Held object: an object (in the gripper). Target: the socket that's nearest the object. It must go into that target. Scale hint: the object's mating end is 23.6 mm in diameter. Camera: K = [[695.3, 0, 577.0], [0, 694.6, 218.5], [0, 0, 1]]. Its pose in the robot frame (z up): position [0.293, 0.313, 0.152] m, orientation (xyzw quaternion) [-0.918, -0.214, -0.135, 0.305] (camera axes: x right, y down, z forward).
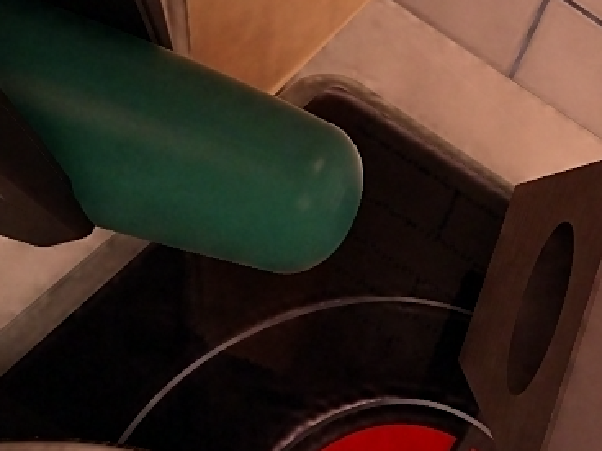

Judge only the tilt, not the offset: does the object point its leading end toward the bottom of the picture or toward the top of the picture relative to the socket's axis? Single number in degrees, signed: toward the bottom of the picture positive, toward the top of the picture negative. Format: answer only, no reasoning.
1
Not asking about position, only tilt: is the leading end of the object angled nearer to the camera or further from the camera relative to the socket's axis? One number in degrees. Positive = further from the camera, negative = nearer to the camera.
1
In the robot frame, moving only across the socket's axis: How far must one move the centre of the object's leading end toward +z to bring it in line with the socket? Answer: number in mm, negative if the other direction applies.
4.9
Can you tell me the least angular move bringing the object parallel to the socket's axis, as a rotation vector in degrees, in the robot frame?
[0, -1, 0]
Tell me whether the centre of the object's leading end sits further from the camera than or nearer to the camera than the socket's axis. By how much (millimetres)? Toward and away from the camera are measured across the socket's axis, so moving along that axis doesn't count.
further, 8.4 mm
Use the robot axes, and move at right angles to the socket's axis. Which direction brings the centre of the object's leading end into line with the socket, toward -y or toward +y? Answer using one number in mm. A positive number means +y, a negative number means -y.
-8.1
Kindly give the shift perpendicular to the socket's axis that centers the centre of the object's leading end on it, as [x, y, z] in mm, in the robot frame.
[1.7, -8.1, 4.9]
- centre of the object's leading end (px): [355, 214]
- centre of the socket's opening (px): [538, 306]
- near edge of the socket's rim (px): [560, 315]
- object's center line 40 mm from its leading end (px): [54, 112]
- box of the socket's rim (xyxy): [506, 221, 573, 396]
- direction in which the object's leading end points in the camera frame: [0.91, 0.33, 0.26]
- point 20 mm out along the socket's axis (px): [402, 264]
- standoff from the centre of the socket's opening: 28.3 mm
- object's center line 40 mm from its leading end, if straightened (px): [54, 118]
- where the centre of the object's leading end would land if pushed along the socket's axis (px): [536, 272]
